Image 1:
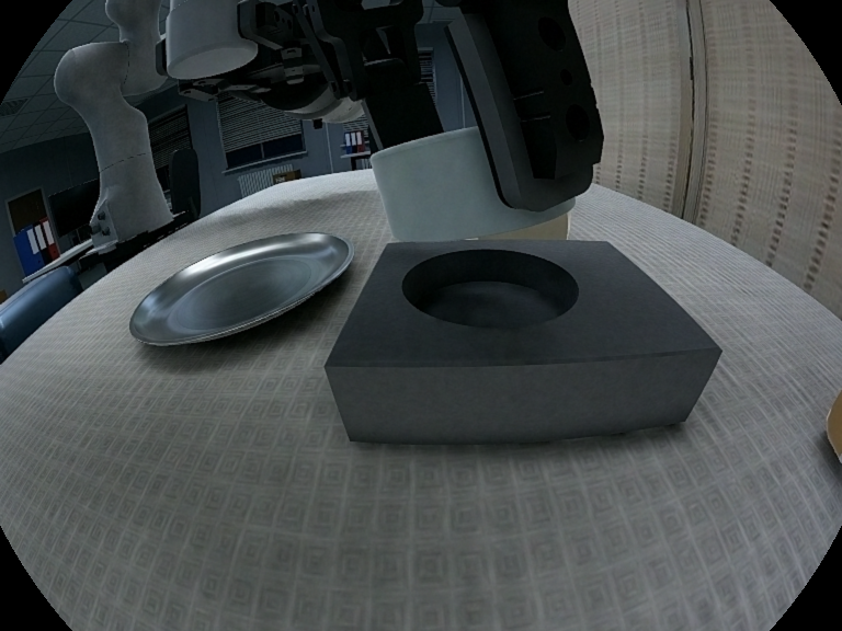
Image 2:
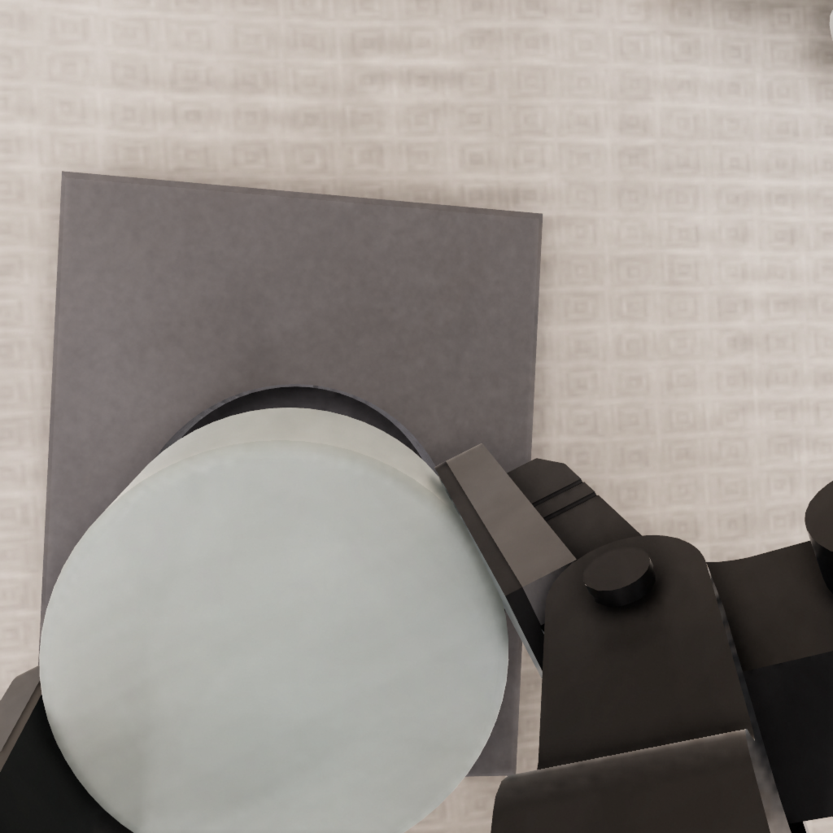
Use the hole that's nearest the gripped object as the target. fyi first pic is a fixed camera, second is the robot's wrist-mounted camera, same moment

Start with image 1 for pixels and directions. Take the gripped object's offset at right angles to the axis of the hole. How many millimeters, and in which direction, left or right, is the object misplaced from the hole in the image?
3 mm, left
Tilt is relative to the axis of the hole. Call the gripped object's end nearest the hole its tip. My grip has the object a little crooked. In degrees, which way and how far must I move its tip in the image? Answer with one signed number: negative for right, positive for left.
10°
